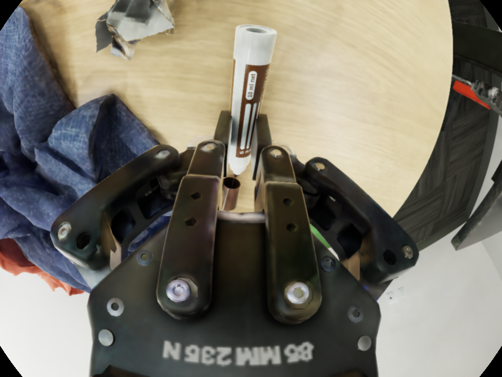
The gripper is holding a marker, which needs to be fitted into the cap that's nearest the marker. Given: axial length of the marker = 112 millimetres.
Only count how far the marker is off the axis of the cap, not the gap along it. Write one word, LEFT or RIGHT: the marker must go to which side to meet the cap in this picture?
LEFT
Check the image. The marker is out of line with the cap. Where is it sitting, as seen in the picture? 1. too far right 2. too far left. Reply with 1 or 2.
1
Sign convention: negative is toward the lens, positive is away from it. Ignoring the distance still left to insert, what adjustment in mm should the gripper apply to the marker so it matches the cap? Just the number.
-5
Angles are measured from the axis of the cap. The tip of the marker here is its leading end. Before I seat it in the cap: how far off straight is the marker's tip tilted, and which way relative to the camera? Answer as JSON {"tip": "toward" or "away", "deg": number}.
{"tip": "away", "deg": 18}
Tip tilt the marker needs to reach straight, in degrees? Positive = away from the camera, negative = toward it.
-18°
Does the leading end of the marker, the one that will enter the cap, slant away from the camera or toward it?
away
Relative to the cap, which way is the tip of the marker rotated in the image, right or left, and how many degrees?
Right, 5 degrees
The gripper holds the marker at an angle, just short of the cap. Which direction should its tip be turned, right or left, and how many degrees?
Left, 5 degrees
